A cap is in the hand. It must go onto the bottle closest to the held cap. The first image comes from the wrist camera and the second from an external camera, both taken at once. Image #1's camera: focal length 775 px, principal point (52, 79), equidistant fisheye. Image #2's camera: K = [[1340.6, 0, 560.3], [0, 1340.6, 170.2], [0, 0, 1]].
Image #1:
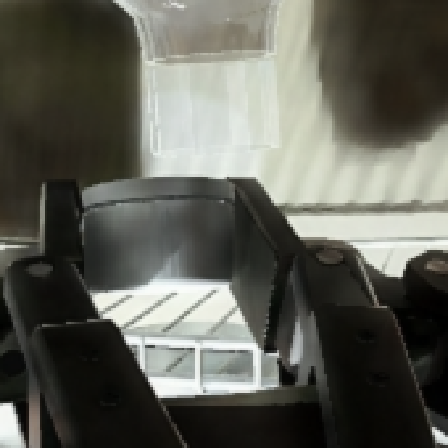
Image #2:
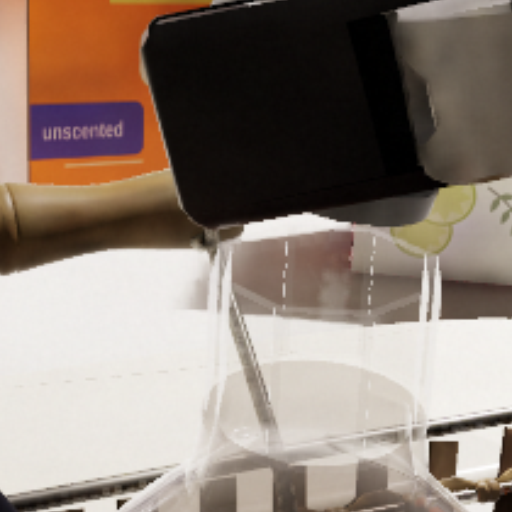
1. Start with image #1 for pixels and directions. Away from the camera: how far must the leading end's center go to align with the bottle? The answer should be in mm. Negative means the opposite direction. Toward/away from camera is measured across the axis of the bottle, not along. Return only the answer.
-2.9
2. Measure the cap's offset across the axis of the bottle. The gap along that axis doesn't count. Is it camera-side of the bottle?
No.
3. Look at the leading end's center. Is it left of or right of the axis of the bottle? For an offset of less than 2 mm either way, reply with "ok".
Left
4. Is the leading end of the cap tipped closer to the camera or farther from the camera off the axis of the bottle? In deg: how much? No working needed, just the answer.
Farther, 15 degrees
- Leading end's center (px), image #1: (157, 189)
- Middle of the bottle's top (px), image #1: (214, 150)
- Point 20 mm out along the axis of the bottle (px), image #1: (220, 249)
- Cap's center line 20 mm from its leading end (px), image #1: (161, 287)
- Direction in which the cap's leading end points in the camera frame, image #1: [-0.03, -0.95, 0.30]
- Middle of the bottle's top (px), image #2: (327, 266)
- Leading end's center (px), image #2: (302, 166)
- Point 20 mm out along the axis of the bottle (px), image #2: (340, 93)
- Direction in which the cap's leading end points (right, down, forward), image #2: [-0.38, 0.89, 0.24]
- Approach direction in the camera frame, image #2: [-0.12, 0.94, 0.31]
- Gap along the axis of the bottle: 7.4 mm
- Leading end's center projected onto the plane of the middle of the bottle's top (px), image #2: (298, 225)
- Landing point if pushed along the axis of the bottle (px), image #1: (154, 153)
